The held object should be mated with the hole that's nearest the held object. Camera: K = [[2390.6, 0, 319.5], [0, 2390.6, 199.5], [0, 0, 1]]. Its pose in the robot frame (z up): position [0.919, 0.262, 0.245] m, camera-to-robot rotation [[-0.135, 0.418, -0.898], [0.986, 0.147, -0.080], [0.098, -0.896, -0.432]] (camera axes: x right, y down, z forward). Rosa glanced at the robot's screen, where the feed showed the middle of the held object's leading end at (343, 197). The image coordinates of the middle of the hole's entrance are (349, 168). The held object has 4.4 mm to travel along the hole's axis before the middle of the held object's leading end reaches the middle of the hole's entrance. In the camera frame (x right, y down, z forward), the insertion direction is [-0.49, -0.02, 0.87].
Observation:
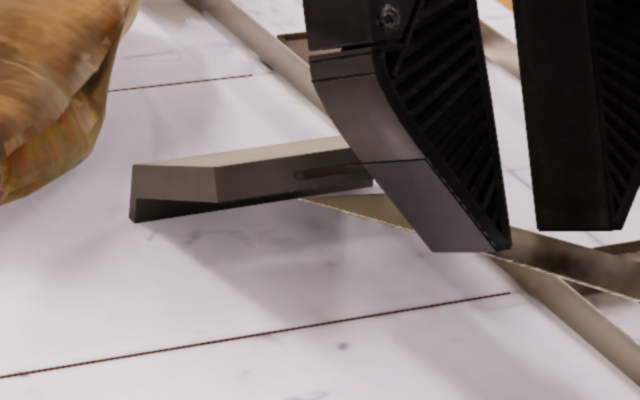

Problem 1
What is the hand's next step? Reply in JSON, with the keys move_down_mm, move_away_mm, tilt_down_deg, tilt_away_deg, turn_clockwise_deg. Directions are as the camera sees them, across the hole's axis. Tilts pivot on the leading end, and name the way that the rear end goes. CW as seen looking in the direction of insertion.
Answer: {"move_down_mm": -6.6, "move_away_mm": 4.0, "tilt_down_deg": -7, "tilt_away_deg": -3, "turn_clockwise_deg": -5}
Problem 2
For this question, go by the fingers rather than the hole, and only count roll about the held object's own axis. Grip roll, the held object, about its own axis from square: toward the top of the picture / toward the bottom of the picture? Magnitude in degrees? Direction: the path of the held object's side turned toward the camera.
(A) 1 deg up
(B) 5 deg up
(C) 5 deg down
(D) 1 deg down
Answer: B
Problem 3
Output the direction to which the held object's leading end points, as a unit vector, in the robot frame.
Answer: [-0.75, -0.60, -0.28]
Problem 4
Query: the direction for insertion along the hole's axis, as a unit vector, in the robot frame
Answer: [-0.73, -0.55, -0.40]
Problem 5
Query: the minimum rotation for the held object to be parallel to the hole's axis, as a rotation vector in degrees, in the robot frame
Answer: [5, -6, -1]
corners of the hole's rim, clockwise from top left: (302, 171), (395, 157), (396, 165), (303, 179)
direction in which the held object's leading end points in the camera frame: [-0.52, -0.15, 0.84]
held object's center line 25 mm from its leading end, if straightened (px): (399, 199)
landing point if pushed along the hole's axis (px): (333, 196)
